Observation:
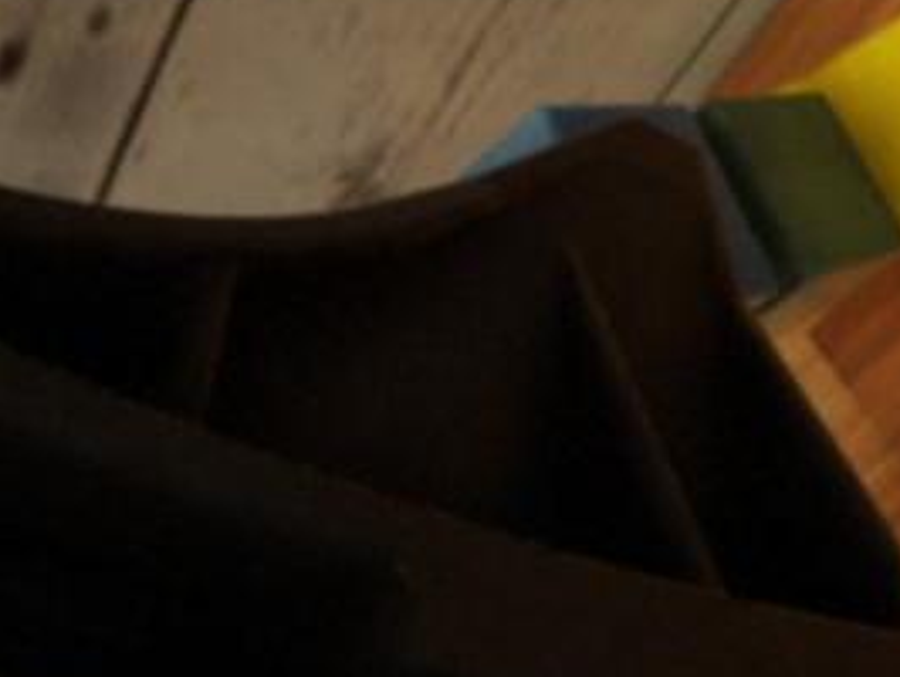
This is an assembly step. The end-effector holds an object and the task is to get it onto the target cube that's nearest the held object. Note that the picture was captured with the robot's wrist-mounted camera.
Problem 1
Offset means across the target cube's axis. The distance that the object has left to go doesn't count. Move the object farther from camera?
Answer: No
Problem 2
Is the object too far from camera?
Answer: Yes
